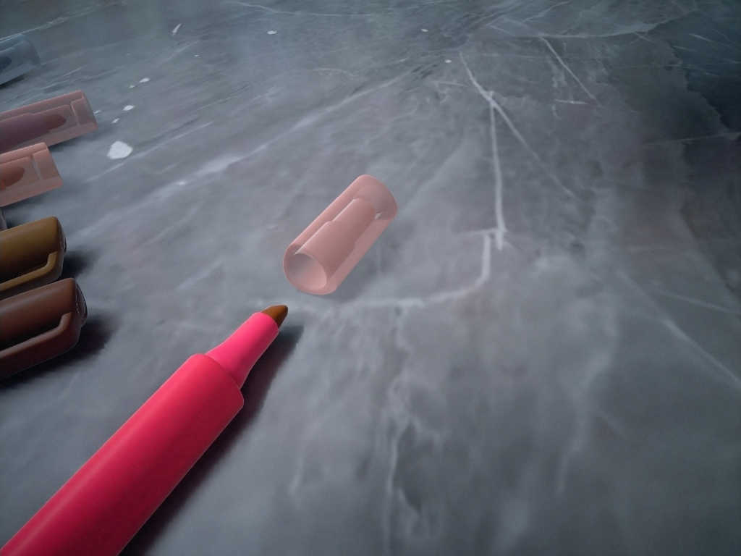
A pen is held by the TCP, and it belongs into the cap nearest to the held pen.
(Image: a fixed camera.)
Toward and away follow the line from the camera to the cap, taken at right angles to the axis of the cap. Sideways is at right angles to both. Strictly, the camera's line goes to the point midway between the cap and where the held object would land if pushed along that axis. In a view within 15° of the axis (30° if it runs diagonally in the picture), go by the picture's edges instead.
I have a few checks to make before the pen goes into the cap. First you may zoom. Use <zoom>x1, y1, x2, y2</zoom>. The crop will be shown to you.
<zoom>200, 240, 360, 400</zoom>
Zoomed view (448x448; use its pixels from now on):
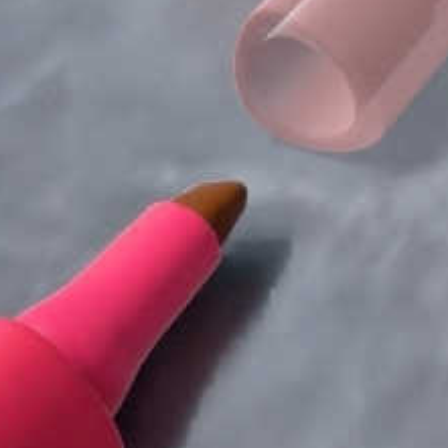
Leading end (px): [238, 182]
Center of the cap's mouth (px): [300, 88]
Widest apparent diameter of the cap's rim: 122 px
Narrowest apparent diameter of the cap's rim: 75 px
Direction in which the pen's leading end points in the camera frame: [0.47, -0.58, 0.66]
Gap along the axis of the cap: 11 mm
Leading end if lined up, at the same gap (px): [233, 163]
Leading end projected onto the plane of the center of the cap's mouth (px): [305, 108]
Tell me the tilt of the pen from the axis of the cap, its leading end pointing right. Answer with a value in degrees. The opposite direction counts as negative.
+1
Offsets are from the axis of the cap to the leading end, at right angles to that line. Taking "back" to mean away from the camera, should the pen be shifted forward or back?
forward
